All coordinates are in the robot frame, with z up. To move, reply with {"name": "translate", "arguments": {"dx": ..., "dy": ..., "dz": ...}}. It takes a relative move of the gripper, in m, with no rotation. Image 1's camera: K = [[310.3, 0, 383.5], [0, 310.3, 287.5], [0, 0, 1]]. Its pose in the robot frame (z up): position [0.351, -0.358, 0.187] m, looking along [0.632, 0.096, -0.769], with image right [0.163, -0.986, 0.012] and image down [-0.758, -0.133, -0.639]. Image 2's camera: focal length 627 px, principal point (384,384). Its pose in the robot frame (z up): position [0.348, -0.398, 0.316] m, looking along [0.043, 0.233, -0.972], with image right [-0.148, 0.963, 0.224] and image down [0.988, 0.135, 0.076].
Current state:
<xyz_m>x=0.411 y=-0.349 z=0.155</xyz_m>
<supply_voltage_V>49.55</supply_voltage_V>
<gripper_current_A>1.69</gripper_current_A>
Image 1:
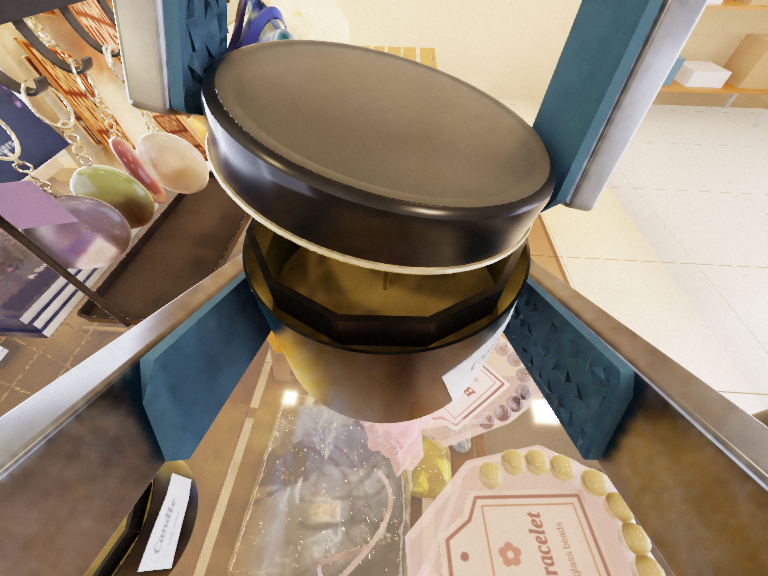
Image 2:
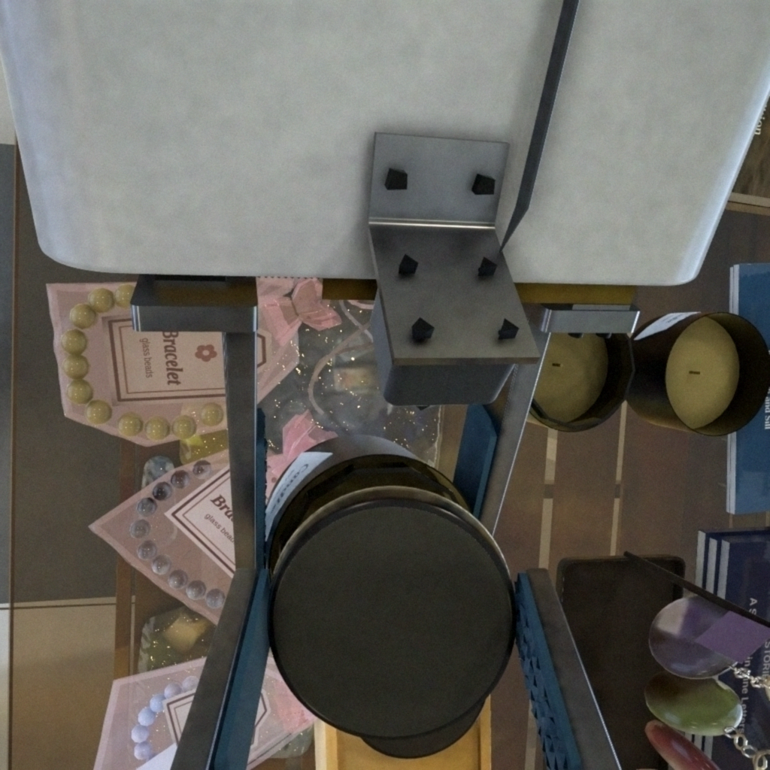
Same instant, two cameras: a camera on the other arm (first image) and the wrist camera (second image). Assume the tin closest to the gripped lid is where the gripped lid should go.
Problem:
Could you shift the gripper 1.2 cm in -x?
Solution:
{"name": "translate", "arguments": {"dx": -0.012, "dy": 0.000, "dz": 0.000}}
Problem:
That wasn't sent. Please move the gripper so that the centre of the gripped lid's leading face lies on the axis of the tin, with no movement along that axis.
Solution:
{"name": "translate", "arguments": {"dx": -0.008, "dy": -0.002, "dz": 0.000}}
